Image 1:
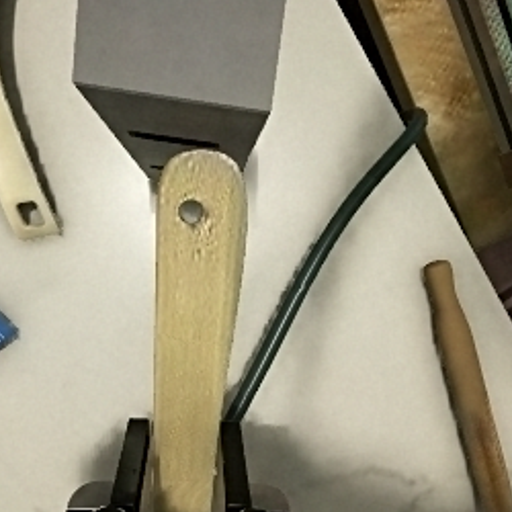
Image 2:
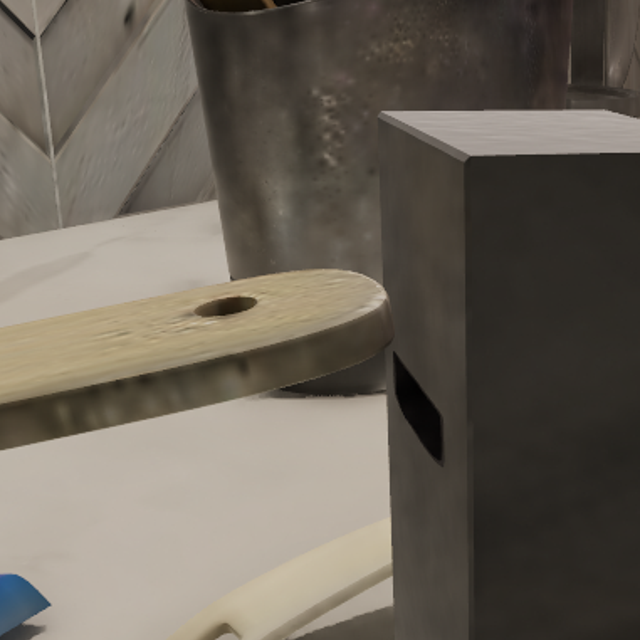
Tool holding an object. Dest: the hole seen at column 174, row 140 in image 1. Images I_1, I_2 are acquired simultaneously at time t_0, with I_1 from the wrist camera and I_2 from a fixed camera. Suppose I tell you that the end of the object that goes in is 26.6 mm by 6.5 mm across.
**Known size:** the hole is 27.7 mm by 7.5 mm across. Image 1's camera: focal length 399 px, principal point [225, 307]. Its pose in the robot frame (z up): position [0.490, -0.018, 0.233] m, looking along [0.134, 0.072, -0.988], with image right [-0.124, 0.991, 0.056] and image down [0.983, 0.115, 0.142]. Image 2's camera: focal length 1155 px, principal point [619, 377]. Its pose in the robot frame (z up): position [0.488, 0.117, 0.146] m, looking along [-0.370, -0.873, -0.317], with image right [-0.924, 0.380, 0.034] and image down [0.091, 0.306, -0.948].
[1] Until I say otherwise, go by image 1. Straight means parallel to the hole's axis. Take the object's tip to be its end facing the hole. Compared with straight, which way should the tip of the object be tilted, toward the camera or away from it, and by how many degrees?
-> Away from the camera, 8.1°

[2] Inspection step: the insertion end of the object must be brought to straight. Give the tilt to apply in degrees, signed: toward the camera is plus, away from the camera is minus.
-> -8.1°

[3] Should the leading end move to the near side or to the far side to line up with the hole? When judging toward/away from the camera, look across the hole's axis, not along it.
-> Far side

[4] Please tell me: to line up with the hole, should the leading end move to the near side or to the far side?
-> Far side

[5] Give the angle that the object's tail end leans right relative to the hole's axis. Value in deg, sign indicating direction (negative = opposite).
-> 4.1

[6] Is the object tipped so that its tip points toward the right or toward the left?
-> Its tip points toward the left.

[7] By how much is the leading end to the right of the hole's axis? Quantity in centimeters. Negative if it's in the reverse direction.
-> 1.0

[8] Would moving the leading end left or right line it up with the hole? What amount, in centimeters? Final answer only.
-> Left, 1.0 cm
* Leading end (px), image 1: [205, 150]
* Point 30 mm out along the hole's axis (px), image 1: [165, 229]
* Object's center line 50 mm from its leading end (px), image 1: [196, 310]
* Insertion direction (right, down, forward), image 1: [0.12, -0.98, -0.13]
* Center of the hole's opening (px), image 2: [416, 408]
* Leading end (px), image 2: [385, 304]
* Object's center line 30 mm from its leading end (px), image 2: [128, 362]
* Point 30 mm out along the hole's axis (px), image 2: [185, 432]
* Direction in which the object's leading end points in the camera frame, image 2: [0.89, -0.25, 0.37]
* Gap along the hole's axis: 0.6 cm
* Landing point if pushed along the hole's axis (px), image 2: [433, 300]
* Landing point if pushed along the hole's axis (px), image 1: [207, 128]
